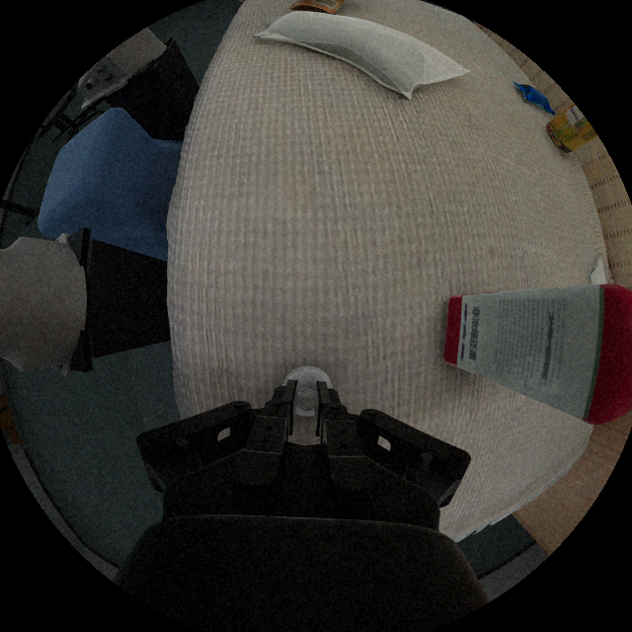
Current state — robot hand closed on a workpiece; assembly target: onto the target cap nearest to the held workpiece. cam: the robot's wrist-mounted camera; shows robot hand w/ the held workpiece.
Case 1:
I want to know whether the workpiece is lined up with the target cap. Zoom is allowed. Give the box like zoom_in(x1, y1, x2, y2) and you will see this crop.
zoom_in(270, 340, 370, 440)
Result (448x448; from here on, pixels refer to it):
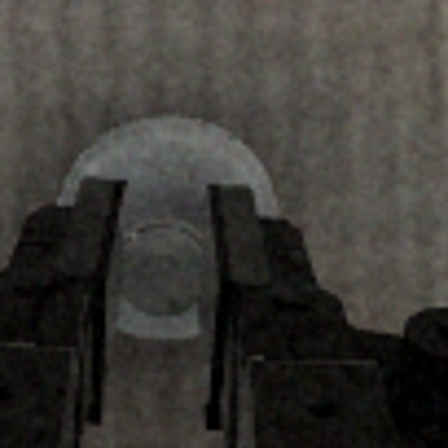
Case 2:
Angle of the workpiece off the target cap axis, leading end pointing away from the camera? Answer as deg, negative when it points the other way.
-9
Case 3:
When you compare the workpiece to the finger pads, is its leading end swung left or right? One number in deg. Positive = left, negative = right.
-1
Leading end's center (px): (164,252)
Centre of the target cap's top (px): (165,243)
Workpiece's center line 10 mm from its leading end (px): (161,285)
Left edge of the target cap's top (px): (53,231)
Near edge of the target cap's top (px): (175,137)
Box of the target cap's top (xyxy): [55, 138, 278, 342]
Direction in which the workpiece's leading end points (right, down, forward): [0.00, -0.19, 0.98]
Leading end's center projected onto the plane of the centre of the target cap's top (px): (165,243)
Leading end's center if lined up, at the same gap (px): (164,253)
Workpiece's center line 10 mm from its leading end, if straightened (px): (161,276)
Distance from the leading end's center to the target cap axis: 0.1 mm
